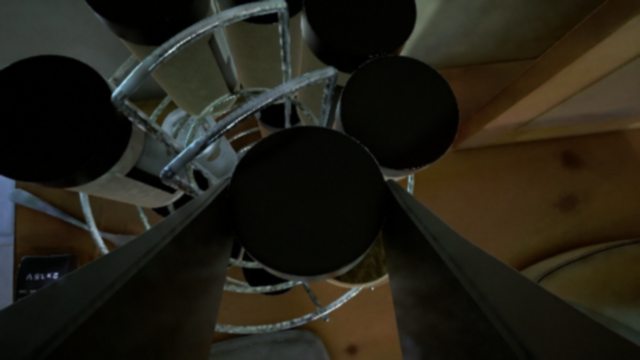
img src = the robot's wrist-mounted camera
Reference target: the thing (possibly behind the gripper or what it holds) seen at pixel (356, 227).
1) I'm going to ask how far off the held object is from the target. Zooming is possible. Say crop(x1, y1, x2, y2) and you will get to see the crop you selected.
crop(100, 0, 460, 360)
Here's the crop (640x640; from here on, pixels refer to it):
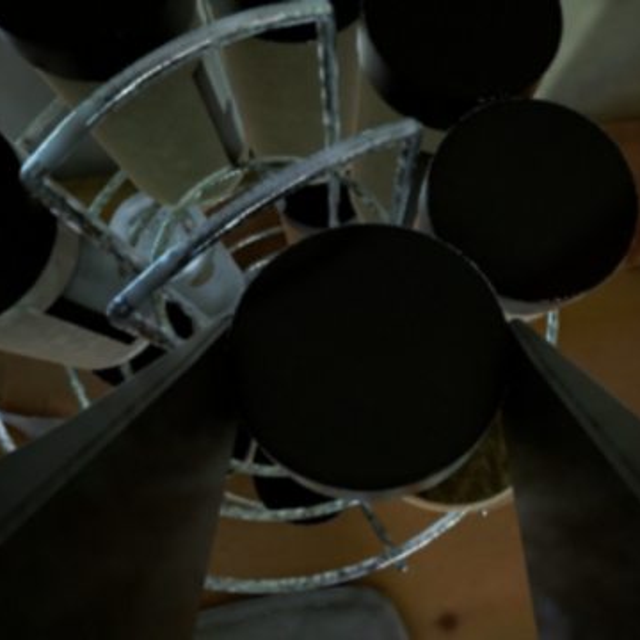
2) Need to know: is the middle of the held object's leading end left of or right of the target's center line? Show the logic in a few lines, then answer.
Leading end at (370,368), target at (455,404)
Gap along the axis ≈ 16.1 mm
Pushed straight on, it lands at (366,377)
Its miss has a component of 88.7 px left
Scale that way ≈ 4.87 px/mm
Offset = 88.7 / 4.87 = 18.2 mm
=> left
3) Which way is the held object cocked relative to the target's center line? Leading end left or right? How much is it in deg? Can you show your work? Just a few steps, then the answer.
Leading end at (370,368)
10 mm back along its center line: (368,348)
If it were straight, that would be at (373,362)
The difference has a component of 4.8 px left
At about 6.28 px/mm, that's 4.8 / 6.28 = 0.8 mm
Its rear end leans asin(0.8 / 10) = 5° that way, so its leading end points right
=> 5 deg right
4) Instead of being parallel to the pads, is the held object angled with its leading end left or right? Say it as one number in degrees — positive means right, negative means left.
-1
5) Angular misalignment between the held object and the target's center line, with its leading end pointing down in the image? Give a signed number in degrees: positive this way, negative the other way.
+13
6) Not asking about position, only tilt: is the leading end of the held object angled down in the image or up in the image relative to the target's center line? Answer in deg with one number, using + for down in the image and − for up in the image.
+13
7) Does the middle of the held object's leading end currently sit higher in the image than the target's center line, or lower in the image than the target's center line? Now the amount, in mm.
5.5 mm higher
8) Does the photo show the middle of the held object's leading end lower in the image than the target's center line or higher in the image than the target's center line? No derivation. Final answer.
higher
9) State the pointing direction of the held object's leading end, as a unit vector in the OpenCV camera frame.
[0.00, 0.41, 0.91]
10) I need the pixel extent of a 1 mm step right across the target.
4.8
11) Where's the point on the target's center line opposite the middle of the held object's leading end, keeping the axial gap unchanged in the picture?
(473,400)
